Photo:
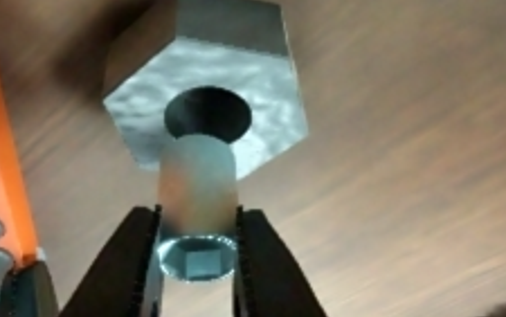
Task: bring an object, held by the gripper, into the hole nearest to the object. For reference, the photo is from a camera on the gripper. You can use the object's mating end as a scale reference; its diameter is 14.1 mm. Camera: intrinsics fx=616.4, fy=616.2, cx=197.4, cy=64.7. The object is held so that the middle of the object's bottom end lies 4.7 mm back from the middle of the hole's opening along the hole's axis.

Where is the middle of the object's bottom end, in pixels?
(197, 159)
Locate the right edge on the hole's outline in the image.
(252, 118)
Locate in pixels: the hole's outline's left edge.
(163, 119)
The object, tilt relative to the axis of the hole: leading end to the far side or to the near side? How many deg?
1.3° to the far side
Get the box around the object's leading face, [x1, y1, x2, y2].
[159, 132, 235, 184]
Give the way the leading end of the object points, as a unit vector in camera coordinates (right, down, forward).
[0.00, -0.63, 0.78]
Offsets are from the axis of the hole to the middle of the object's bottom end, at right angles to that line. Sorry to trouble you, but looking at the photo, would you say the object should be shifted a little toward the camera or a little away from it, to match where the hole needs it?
toward
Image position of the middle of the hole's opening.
(207, 118)
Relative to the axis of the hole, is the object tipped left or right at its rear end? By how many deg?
0.4° left
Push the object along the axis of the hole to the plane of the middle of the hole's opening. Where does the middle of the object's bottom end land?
(197, 140)
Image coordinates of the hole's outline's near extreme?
(207, 85)
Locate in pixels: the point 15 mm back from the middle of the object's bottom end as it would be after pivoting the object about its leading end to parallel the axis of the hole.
(198, 229)
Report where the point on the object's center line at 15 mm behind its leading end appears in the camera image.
(197, 227)
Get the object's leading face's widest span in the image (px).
76
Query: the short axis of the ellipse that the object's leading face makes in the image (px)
51
